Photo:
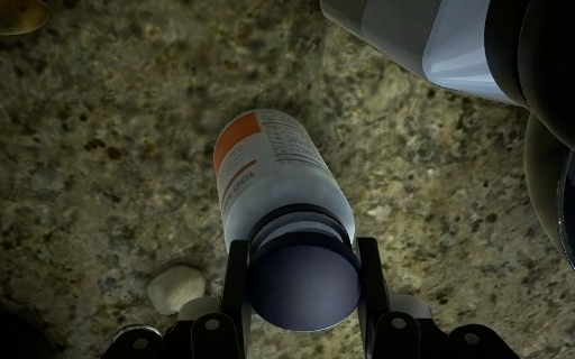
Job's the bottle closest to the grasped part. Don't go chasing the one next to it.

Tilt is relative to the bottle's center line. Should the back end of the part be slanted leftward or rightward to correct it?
It should be slanted rightward.
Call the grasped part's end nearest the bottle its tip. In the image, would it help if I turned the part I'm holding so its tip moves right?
No
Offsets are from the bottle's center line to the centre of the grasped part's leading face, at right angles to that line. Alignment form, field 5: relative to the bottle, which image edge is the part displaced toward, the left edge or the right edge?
Left edge
